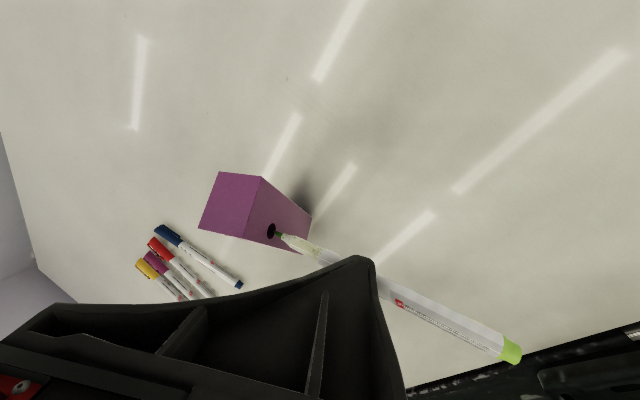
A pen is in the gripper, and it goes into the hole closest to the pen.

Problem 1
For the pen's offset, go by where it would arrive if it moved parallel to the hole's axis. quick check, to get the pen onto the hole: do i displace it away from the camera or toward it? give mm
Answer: toward the camera, 2.4 mm
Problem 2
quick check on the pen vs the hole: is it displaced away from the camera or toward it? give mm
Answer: away from the camera, 2.4 mm
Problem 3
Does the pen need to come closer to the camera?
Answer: Yes.
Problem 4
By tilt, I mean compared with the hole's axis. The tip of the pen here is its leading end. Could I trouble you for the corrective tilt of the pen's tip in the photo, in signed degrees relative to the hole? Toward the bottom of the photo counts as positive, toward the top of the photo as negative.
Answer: +13°
